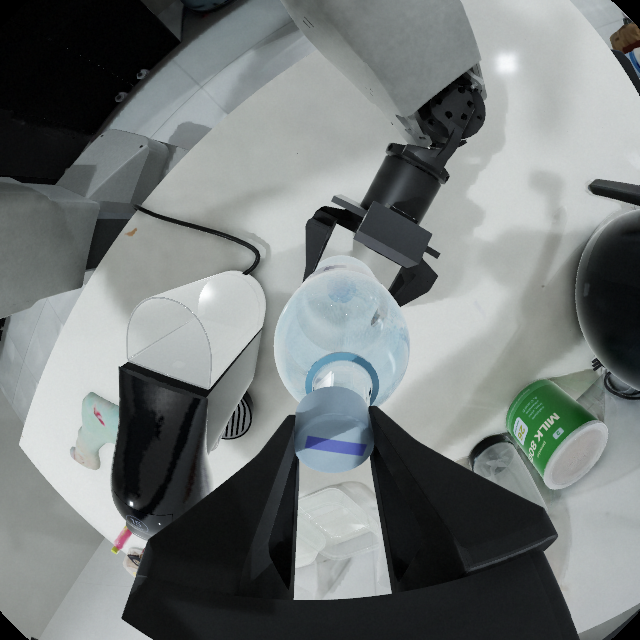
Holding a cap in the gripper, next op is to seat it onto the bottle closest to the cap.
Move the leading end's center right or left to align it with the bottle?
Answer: right
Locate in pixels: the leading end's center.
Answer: [332, 417]
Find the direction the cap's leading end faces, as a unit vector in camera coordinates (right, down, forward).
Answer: [-0.01, -0.30, 0.95]
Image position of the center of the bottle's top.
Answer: [342, 410]
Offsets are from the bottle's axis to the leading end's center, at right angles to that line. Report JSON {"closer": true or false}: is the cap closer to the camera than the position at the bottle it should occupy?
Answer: {"closer": false}
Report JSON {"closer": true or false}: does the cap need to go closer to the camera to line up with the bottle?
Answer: {"closer": true}
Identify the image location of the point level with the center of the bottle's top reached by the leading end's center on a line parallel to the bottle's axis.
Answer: [332, 414]
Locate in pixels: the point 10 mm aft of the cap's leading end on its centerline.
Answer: [333, 434]
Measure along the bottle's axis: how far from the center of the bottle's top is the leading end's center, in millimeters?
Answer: 2.1 mm
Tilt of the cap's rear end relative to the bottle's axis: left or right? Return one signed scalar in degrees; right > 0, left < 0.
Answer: 4
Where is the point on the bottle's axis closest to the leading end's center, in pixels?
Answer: [342, 413]
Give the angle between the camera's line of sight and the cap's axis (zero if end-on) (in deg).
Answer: 36
